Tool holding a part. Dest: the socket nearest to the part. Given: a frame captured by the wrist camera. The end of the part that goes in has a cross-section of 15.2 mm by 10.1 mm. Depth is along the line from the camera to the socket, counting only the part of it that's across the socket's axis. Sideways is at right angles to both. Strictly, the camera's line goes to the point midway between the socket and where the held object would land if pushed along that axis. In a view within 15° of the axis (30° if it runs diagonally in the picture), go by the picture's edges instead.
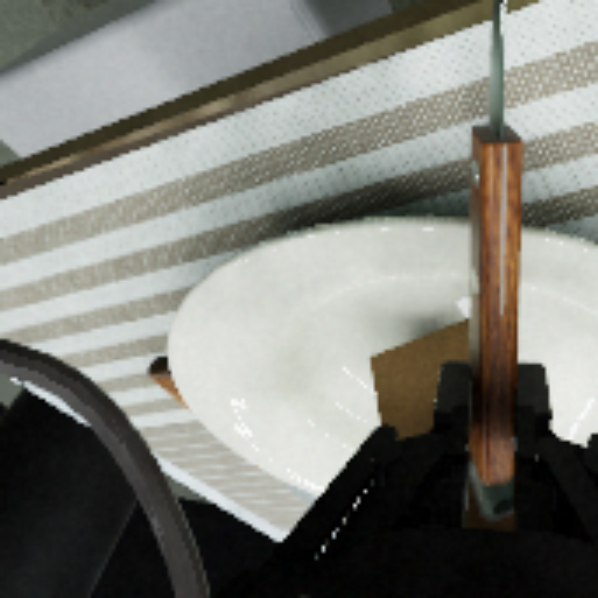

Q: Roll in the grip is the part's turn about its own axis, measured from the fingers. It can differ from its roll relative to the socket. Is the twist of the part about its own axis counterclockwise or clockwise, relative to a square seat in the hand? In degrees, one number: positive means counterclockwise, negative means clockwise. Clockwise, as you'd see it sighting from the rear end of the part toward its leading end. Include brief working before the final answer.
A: Across its leading end, its midline runs from [477, 470] to [505, 464]
Square in the fingers, that would run from [476, 466] to [506, 467]
So it's rolled about 16° counterclockwise
So: 16
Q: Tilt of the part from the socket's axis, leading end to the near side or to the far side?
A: Near side
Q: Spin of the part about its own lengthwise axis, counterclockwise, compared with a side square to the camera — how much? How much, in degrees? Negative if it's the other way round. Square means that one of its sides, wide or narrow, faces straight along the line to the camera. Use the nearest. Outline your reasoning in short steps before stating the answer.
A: Across its leading end, its midline runs from [477, 470] to [505, 464]
Square to the camera, that would run from [476, 466] to [506, 467]
So it's rolled about 16° counterclockwise
So: 16
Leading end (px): [491, 467]
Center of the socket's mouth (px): [495, 483]
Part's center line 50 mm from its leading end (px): [494, 324]
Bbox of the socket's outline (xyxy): [472, 452, 519, 516]
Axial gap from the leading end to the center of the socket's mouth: 4.1 mm
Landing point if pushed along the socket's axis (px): [494, 473]
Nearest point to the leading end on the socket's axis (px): [492, 477]
